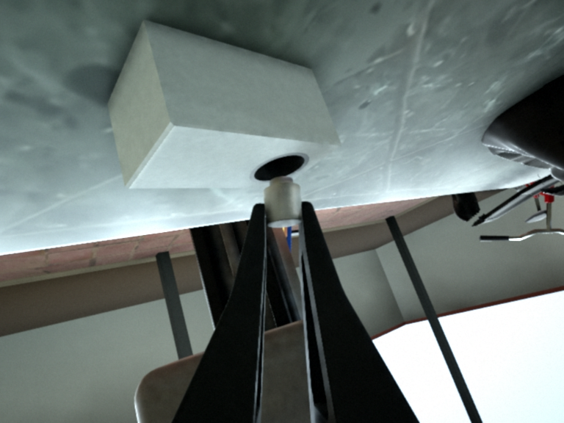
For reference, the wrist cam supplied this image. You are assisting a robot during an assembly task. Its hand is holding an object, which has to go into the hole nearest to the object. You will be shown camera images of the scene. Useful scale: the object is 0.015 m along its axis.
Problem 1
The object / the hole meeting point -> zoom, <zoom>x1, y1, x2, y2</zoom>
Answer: <zoom>220, 130, 340, 250</zoom>
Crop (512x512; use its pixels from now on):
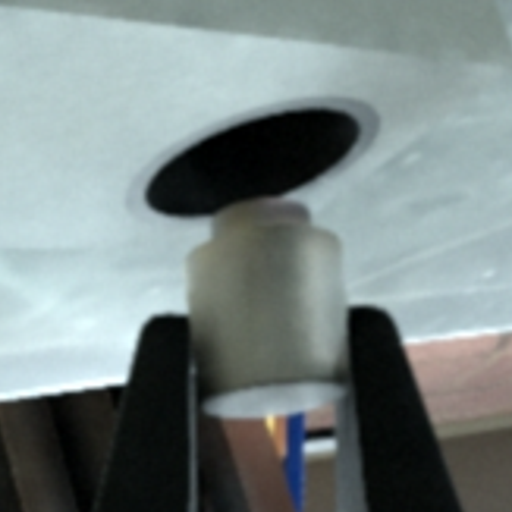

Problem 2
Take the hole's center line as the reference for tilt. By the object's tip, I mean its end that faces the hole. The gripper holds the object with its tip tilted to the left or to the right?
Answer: The tip is tilted to the right.
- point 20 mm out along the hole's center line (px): [340, 422]
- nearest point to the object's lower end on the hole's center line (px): [258, 182]

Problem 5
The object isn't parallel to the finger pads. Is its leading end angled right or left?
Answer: left

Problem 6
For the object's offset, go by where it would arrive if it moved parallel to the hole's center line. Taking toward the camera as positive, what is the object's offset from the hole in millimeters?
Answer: -6.4 mm

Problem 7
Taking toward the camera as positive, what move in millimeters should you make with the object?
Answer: 6.4 mm
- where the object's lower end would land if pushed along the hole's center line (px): [253, 198]
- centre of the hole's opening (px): [252, 166]
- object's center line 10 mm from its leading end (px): [273, 340]
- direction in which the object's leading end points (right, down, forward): [-0.11, -0.96, 0.26]
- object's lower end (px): [258, 214]
